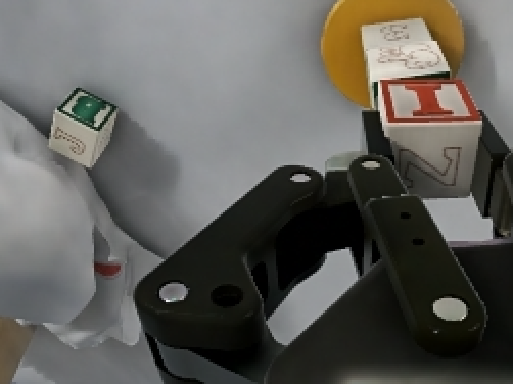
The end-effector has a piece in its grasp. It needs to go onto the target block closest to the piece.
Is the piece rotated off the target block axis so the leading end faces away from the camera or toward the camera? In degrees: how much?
0 degrees
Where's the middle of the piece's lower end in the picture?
(417, 115)
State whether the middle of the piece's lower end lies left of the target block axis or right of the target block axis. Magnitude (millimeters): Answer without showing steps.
Right, 0.7 mm
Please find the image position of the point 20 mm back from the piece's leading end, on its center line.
(426, 145)
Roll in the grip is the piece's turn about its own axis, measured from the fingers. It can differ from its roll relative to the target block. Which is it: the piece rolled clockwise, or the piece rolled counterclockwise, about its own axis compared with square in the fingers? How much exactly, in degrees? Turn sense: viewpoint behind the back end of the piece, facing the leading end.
0 degrees
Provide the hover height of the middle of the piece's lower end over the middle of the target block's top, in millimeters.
7.9 mm
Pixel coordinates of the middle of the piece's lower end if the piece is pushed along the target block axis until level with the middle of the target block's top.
(414, 104)
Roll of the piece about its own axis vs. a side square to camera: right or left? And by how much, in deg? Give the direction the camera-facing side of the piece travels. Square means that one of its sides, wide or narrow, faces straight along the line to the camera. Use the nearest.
Right, 18 degrees
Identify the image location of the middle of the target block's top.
(414, 110)
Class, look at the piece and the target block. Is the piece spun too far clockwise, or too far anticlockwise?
clockwise
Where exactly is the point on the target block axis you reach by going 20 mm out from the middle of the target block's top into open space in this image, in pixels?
(422, 139)
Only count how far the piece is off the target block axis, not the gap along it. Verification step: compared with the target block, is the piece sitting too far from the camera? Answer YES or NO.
NO
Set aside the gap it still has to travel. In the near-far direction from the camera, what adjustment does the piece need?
Move it farther from the camera.
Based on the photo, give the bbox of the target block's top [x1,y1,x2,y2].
[370, 69, 454, 148]
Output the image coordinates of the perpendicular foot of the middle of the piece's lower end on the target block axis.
(417, 121)
